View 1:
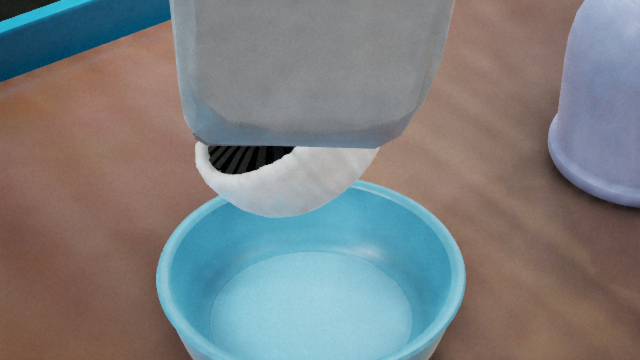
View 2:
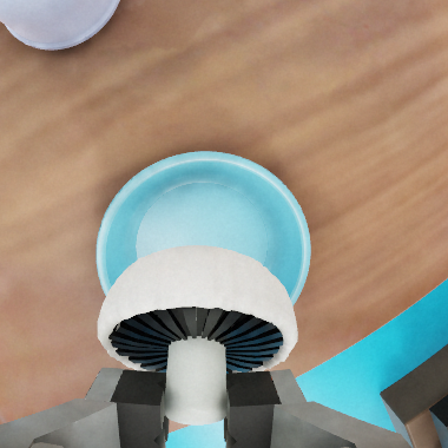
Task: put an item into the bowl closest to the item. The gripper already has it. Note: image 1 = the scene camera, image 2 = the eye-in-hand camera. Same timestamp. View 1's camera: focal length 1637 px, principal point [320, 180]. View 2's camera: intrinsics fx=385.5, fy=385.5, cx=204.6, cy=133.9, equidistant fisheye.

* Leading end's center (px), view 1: [323, 160]
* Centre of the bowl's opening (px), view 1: [310, 268]
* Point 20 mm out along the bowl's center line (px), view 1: [310, 202]
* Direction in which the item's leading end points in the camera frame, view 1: [0.56, 0.65, 0.52]
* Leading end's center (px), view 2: [198, 285]
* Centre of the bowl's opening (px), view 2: [205, 261]
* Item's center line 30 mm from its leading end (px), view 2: [196, 396]
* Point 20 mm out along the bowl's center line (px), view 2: [210, 284]
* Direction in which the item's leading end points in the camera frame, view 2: [0.01, -0.55, 0.83]
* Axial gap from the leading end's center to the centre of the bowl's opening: 28.8 mm
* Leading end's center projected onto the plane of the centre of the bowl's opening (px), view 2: [193, 252]
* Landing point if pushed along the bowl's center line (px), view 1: [323, 256]
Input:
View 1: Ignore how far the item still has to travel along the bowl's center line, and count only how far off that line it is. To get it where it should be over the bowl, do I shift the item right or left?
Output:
left
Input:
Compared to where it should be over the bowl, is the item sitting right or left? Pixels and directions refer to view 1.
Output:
right
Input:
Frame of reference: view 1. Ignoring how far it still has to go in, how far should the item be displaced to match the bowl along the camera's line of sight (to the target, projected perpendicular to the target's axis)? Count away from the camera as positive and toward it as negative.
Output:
-4.3 mm
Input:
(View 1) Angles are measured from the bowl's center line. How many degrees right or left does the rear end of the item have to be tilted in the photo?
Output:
34° right.
